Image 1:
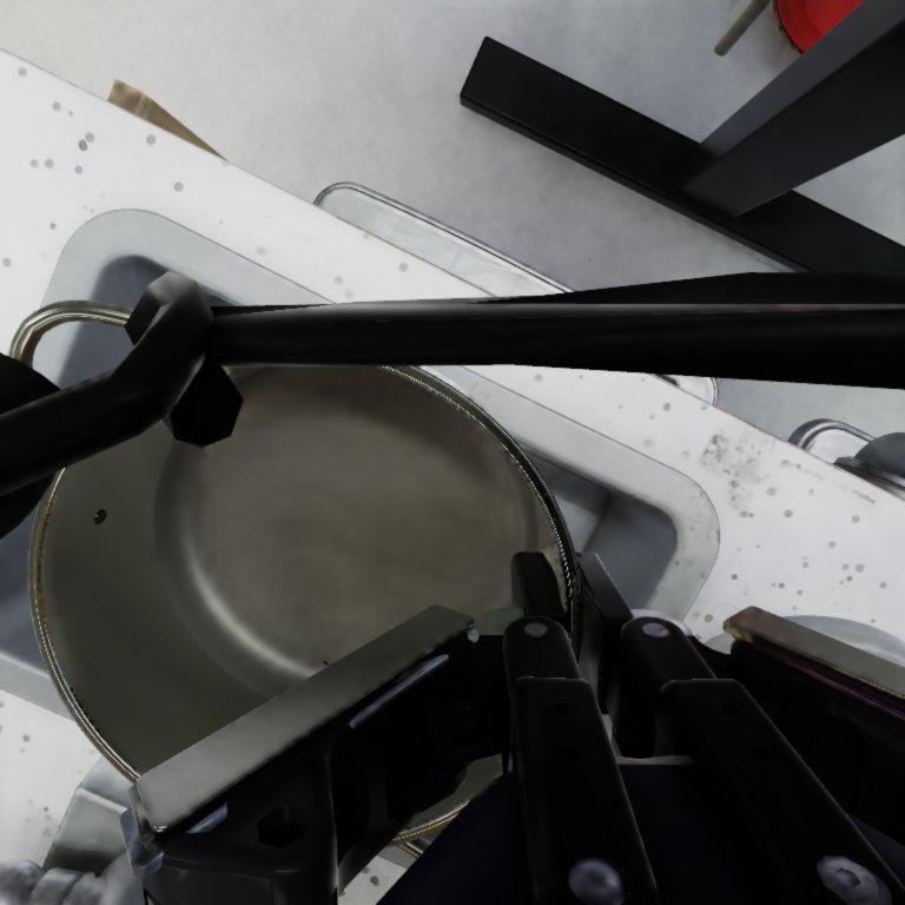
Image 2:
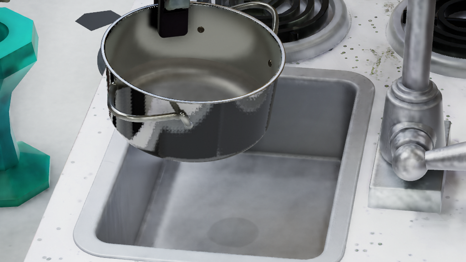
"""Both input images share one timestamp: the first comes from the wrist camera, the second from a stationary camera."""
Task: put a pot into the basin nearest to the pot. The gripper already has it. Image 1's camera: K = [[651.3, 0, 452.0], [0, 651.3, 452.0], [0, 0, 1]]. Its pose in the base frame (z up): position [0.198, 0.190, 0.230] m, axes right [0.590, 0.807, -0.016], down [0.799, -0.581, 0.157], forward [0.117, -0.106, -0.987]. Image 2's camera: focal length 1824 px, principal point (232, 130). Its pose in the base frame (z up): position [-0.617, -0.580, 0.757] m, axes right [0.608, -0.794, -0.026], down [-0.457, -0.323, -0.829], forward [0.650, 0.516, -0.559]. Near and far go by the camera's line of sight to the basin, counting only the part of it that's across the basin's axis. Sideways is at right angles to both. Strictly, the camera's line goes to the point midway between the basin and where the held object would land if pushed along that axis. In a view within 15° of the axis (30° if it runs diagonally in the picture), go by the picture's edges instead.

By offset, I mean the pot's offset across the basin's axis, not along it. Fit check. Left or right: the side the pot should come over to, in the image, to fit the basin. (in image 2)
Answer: Right
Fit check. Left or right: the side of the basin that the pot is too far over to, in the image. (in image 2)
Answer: Left
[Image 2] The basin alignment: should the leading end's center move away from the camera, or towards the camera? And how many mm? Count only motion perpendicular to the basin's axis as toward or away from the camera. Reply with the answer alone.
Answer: towards, 11.5 mm
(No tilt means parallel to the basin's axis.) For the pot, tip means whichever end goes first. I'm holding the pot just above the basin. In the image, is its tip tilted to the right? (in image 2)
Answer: No
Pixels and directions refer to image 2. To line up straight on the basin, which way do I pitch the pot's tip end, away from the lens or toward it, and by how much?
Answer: Toward the lens, 2°
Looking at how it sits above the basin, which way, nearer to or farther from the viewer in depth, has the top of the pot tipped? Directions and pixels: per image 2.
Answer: Toward the viewer
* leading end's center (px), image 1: (355, 529)
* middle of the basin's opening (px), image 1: (317, 581)
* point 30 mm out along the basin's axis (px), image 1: (296, 614)
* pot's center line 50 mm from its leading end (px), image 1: (310, 599)
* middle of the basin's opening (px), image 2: (232, 156)
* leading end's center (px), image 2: (188, 120)
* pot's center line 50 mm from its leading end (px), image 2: (192, 63)
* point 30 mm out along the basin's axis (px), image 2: (231, 122)
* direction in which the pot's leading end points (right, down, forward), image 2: [-0.07, 0.81, 0.59]
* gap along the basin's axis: 25.3 mm
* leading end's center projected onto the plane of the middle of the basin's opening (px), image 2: (190, 149)
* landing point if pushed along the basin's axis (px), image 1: (366, 509)
